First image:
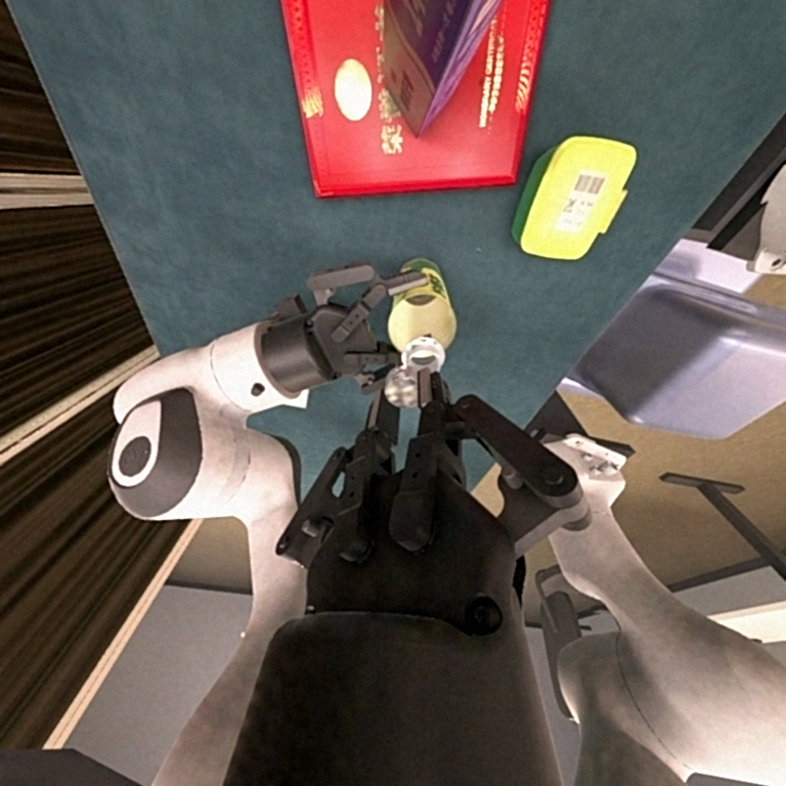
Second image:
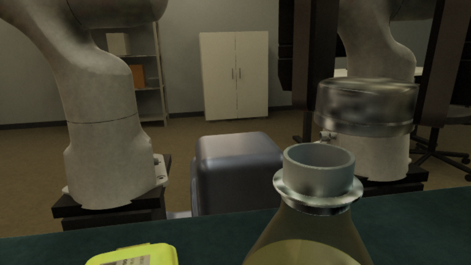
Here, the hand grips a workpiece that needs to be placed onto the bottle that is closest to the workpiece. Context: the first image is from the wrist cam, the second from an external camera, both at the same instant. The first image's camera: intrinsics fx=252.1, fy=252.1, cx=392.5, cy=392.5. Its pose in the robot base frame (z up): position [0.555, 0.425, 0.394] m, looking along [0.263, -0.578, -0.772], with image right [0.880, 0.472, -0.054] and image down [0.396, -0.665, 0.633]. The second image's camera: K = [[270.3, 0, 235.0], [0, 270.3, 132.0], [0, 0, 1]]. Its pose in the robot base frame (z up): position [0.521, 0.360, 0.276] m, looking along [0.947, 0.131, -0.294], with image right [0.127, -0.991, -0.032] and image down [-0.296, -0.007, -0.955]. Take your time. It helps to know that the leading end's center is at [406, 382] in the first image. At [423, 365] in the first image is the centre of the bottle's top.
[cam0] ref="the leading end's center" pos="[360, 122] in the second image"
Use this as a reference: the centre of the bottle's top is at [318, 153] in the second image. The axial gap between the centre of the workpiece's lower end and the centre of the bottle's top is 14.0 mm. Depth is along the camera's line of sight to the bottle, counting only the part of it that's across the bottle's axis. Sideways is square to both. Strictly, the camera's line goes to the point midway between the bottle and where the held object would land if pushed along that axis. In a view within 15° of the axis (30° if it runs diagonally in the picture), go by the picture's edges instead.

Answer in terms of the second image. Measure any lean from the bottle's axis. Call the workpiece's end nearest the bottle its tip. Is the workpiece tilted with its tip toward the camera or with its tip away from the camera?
It's tilted 2° with its tip away from the camera.
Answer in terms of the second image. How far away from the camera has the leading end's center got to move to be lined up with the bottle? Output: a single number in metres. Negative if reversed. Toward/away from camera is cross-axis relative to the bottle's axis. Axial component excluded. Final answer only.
0.0056
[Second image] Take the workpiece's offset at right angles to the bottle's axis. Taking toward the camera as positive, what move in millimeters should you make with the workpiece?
-5.6 mm
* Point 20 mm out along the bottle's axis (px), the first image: [425, 382]
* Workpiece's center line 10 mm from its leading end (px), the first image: [405, 391]
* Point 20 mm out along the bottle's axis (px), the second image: [321, 98]
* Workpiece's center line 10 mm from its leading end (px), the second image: [364, 90]
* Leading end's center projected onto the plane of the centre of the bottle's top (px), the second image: [356, 163]
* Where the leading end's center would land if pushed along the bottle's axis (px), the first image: [406, 371]
